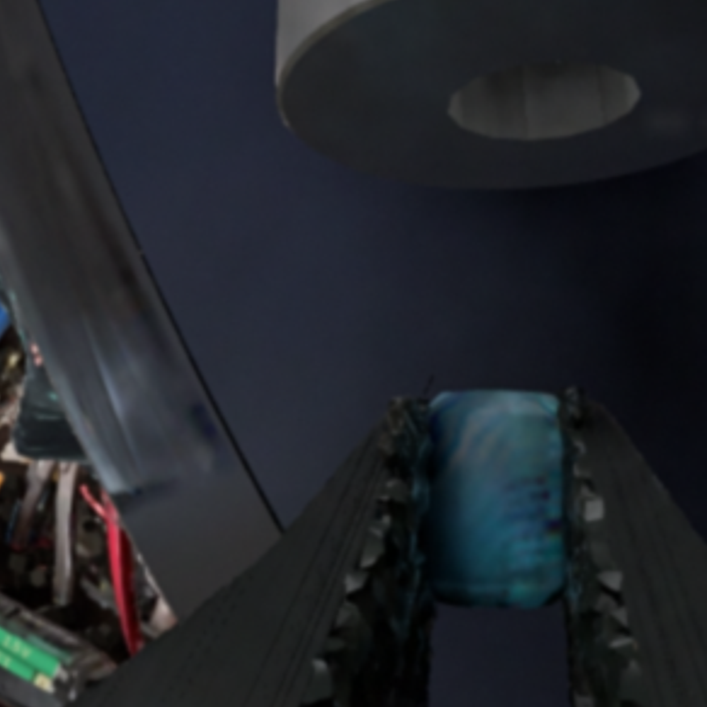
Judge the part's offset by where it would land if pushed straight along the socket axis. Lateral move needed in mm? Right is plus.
7.7 mm
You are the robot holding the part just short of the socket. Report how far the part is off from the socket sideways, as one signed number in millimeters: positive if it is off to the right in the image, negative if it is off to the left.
-7.7 mm
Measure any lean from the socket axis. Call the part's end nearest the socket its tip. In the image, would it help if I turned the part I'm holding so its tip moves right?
No
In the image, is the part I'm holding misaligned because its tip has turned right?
Yes
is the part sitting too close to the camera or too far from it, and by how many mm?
too far from the camera, 7.2 mm
